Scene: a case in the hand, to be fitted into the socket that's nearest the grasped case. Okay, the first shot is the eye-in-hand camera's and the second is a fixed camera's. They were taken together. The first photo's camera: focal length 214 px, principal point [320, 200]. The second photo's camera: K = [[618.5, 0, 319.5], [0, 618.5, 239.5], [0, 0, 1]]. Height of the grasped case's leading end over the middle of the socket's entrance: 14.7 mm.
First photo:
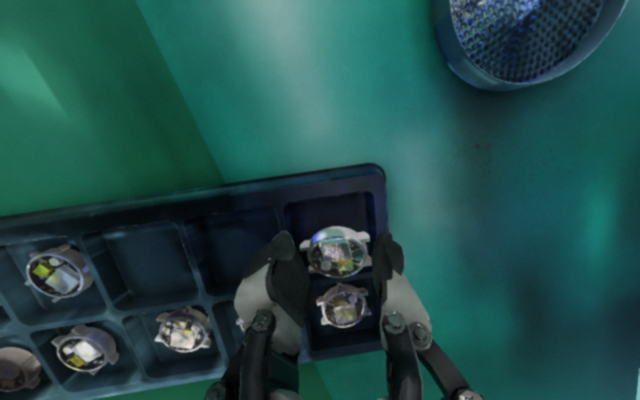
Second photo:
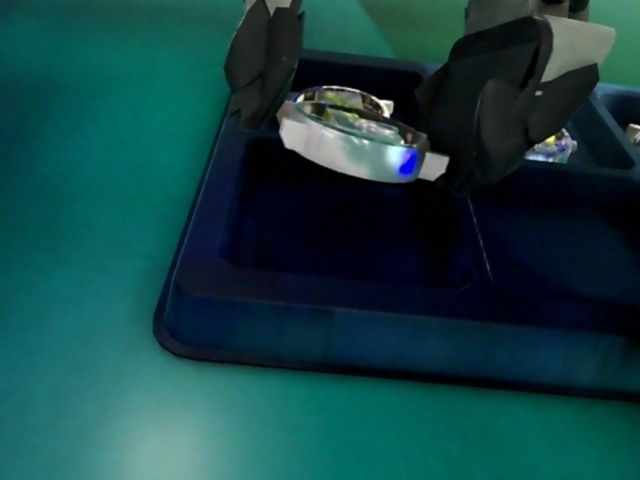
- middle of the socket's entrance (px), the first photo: [333, 239]
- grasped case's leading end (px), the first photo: [336, 247]
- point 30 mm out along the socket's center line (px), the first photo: [340, 261]
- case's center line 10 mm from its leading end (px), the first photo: [337, 258]
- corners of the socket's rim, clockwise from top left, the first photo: [282, 203], [372, 190], [378, 270], [297, 283]
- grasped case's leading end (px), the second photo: [352, 158]
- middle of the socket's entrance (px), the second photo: [346, 202]
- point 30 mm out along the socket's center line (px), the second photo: [362, 102]
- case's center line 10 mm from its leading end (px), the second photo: [362, 121]
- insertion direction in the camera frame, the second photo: [-0.11, 0.78, 0.61]
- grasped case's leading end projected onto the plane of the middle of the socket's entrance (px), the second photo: [344, 205]
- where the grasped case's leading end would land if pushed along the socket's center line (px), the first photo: [333, 237]
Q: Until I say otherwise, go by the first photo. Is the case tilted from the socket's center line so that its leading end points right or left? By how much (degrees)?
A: 10 deg right
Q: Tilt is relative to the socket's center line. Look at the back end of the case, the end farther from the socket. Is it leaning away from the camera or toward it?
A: Away
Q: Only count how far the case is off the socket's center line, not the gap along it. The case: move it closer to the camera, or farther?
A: Farther
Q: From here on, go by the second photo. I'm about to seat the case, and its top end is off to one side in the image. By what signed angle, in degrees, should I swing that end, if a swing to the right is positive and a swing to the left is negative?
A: -7°
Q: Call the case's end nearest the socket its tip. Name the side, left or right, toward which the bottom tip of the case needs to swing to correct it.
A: right
